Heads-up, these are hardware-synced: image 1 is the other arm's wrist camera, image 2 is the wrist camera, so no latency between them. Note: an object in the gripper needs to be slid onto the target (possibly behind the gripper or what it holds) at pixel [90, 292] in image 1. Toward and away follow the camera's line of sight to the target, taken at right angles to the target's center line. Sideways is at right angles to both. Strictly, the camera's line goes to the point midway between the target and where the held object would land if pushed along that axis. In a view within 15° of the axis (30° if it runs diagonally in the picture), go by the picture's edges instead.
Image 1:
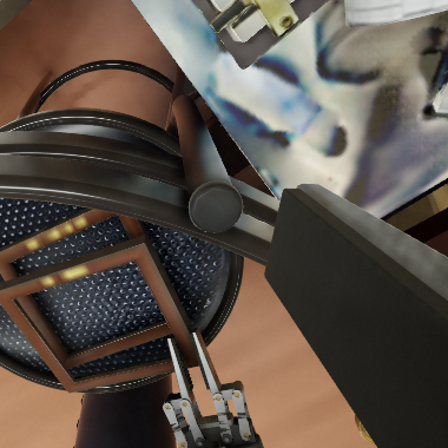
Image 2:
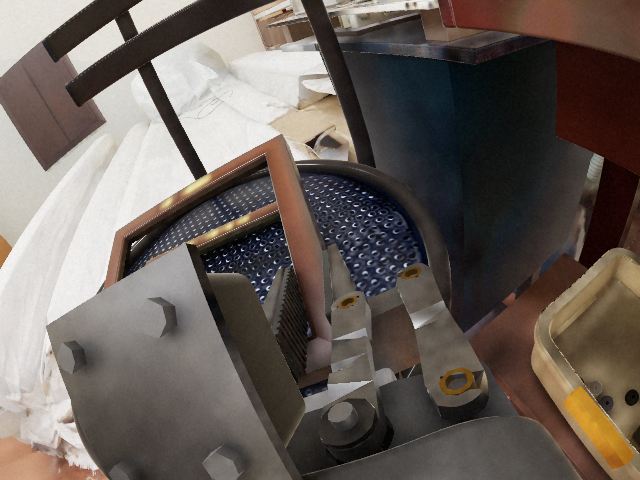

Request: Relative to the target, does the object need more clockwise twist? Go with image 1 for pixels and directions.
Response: No.

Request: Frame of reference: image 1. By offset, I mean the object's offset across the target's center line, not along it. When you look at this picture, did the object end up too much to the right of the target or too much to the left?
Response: right

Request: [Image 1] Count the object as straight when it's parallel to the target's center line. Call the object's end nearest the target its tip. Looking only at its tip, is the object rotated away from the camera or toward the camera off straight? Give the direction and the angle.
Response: Toward the camera, 11°

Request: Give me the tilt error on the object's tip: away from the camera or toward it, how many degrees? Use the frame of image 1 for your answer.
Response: Toward the camera, 11°

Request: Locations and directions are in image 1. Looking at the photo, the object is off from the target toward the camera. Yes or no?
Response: No

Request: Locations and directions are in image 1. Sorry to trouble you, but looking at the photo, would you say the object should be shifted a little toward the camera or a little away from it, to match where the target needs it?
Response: toward
